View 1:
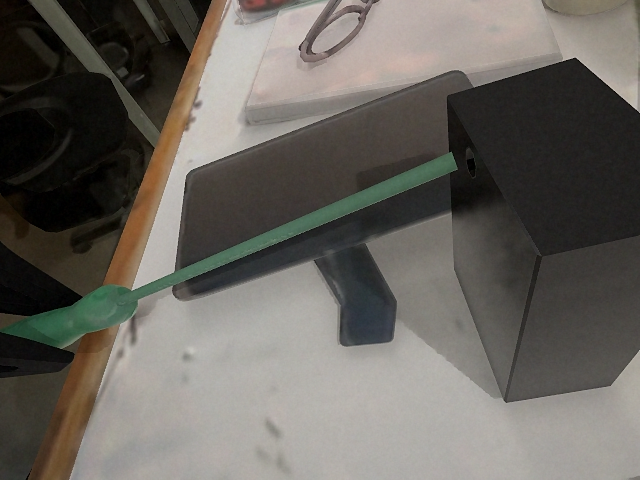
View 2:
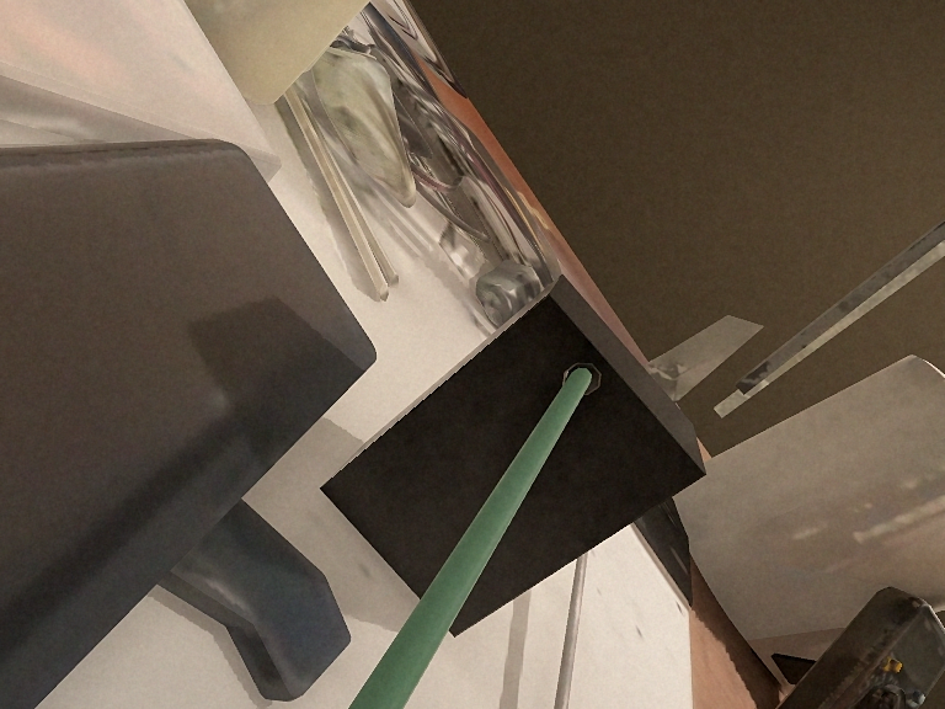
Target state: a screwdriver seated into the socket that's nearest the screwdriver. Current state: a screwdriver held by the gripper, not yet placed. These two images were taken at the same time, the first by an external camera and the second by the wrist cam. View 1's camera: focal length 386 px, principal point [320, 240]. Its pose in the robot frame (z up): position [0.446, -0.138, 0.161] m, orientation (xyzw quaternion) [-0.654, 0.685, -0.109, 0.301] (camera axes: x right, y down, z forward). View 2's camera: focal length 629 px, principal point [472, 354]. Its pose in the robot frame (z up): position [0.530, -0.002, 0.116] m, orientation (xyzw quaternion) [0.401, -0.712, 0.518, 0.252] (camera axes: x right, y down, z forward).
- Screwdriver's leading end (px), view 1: [455, 160]
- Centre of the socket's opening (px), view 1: [470, 163]
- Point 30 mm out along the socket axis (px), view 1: [358, 193]
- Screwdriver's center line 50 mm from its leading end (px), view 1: [291, 228]
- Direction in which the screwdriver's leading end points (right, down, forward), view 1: [0.88, -0.35, -0.33]
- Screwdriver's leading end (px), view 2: [581, 377]
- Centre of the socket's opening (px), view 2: [581, 379]
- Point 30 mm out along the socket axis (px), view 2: [571, 424]
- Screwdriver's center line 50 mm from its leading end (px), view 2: [510, 493]
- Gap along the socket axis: 3.6 mm
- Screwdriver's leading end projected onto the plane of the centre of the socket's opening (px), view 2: [582, 372]
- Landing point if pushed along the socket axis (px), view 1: [469, 156]

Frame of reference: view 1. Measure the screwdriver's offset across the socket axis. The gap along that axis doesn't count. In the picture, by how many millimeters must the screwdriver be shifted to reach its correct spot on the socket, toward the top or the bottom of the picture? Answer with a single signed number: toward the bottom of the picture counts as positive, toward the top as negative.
+1.7 mm

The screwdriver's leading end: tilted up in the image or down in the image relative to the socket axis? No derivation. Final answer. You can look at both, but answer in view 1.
Up

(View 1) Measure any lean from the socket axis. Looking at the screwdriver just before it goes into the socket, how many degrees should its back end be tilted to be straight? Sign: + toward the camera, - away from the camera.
+9°

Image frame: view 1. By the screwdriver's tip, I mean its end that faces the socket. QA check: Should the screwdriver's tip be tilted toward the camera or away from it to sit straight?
The tip should be tilted 9° away from the camera.
